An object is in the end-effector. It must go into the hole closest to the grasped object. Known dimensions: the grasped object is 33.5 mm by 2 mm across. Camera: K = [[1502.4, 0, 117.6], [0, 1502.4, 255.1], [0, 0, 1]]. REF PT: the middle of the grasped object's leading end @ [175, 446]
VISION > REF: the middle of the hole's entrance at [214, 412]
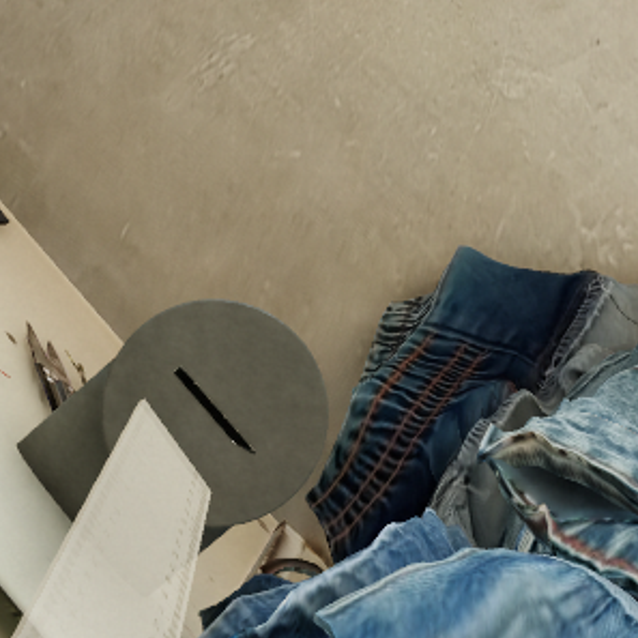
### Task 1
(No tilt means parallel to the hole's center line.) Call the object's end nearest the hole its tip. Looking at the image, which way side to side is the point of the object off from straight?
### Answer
Right
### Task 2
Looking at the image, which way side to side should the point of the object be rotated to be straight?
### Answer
Left
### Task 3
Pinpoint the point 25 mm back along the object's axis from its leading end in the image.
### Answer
[168, 466]
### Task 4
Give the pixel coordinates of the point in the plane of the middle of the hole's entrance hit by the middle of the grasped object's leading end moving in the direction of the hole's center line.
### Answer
[175, 444]
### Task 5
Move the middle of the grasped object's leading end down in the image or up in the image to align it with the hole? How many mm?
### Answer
9.7 mm up
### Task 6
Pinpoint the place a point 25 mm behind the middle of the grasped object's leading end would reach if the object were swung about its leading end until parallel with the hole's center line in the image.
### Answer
[174, 450]
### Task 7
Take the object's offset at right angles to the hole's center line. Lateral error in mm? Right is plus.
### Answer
-12.0 mm
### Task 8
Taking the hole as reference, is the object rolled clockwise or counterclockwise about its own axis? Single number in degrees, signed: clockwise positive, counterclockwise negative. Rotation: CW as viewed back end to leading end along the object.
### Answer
5.5
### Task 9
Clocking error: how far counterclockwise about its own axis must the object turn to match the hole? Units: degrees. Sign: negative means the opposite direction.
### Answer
5.5
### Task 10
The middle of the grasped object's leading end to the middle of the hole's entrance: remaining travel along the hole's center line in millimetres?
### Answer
Hard to tell from nearly end-on: roughly 0 to 42 mm. A look from the side would help.
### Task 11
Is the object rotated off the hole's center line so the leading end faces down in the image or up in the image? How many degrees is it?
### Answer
9.6 deg up
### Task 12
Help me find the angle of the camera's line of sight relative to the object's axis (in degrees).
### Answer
12.9
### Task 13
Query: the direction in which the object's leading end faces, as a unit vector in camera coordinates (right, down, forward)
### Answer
[0.11, -0.09, 0.99]
